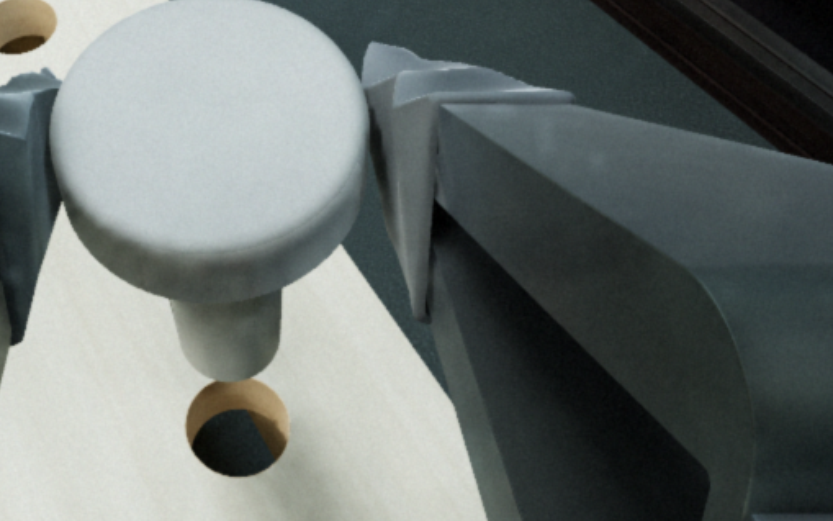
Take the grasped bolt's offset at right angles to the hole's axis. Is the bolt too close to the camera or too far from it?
Too far
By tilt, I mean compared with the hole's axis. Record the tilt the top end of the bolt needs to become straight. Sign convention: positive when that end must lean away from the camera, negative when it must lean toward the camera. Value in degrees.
3°
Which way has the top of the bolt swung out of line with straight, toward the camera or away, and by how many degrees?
Toward the camera, 3°
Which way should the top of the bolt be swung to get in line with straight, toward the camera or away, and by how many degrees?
Away from the camera, 3°
